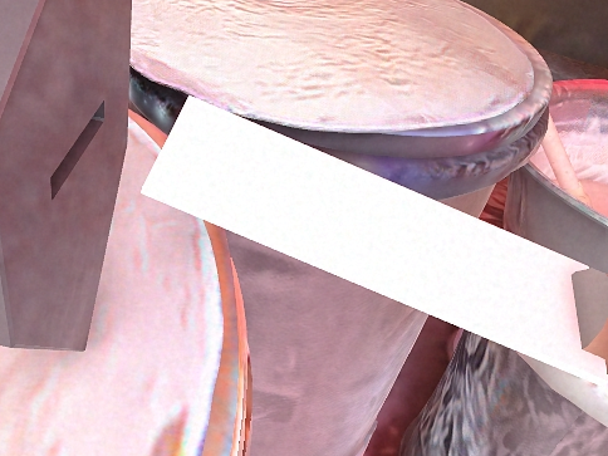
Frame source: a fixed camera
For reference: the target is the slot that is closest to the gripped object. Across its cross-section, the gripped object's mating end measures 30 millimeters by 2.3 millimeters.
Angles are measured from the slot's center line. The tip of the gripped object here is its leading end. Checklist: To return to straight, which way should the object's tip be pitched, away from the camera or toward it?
The tip should be pitched 6° away from the camera.

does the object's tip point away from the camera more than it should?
no

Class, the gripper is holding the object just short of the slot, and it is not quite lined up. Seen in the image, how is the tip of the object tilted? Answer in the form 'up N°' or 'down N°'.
up 12°

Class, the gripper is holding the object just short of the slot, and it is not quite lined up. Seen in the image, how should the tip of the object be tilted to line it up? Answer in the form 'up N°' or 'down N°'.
down 12°

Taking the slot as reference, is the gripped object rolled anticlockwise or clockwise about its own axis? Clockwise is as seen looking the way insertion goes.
Anticlockwise

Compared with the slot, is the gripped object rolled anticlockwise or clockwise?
Anticlockwise

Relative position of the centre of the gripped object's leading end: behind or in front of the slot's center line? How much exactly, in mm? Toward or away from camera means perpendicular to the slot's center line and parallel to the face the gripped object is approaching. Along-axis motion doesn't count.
In front, 8.5 mm

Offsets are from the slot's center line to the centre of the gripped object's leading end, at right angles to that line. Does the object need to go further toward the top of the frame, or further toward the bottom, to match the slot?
Further toward the bottom

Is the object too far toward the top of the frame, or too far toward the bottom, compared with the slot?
Too far toward the top

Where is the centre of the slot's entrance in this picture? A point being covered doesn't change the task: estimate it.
(80, 146)

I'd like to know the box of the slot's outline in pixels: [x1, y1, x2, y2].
[50, 99, 104, 201]

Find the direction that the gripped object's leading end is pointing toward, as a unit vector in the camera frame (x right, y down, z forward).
[-0.92, -0.40, -0.06]

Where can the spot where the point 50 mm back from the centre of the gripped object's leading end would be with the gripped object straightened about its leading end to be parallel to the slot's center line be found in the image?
(418, 190)
